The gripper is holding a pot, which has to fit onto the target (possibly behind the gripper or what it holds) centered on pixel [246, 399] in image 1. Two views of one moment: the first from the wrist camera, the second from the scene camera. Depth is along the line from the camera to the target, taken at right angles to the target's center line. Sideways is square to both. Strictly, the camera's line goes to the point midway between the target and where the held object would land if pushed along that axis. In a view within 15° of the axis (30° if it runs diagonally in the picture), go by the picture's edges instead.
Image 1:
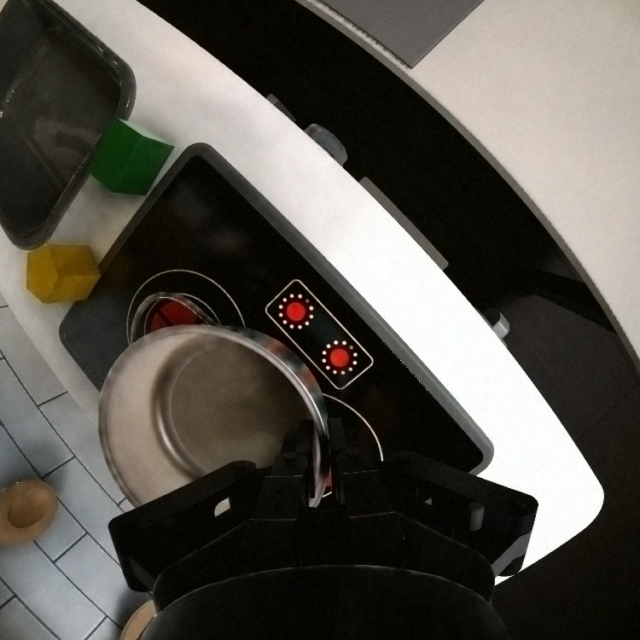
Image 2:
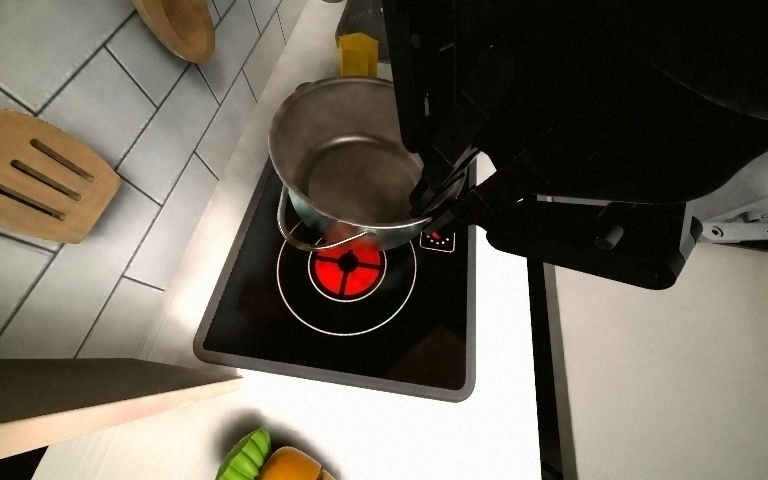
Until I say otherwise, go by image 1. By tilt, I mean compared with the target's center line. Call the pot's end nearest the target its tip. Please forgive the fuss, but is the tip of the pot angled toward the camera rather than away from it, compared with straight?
No
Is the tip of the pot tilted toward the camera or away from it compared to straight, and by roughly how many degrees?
Away from the camera, 7°
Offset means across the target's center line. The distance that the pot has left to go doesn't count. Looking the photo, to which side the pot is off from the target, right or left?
Right
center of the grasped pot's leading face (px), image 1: (235, 416)
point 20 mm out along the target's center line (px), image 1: (234, 412)
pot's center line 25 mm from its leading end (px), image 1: (220, 431)
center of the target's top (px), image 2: (365, 203)
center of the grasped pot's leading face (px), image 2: (364, 190)
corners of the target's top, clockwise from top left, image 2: (303, 85), (470, 110), (465, 392), (199, 350)
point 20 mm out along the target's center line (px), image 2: (365, 189)
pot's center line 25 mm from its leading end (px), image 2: (368, 170)
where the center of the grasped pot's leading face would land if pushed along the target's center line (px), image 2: (364, 204)
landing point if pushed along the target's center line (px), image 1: (247, 402)
